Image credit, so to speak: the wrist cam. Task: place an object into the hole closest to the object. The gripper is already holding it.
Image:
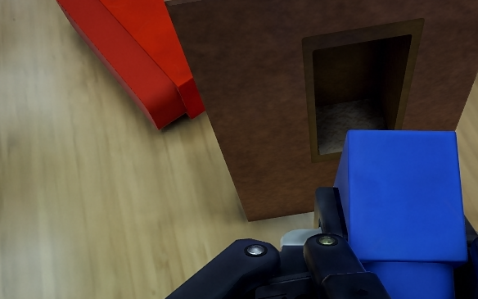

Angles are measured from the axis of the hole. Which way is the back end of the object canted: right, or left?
It's canted left.
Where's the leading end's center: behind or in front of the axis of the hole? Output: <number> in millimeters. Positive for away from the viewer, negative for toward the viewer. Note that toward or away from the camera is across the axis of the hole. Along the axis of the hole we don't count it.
-0.3
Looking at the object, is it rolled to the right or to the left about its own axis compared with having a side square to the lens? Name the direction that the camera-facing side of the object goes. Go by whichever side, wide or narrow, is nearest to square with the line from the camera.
Right
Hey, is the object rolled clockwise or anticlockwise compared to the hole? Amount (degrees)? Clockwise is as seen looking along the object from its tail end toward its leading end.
Clockwise, 4°
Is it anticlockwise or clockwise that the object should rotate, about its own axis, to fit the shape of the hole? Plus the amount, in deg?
Anticlockwise, 4°
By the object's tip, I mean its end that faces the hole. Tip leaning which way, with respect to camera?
Toward the camera.
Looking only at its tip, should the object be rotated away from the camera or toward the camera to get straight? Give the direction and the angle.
Away from the camera, 7°
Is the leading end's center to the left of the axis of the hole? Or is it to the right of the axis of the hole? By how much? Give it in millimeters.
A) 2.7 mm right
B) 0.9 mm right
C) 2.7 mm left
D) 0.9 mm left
A
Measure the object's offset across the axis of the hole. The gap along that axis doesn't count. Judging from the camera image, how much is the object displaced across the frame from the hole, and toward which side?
2.7 mm toward the right
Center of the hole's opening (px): (357, 104)
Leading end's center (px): (382, 169)
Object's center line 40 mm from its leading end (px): (387, 285)
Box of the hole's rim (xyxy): [312, 33, 412, 155]
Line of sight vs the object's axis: 69°
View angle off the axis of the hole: 54°
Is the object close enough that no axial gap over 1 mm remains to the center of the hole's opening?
No
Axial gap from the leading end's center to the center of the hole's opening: 29.8 mm
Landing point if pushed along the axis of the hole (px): (364, 101)
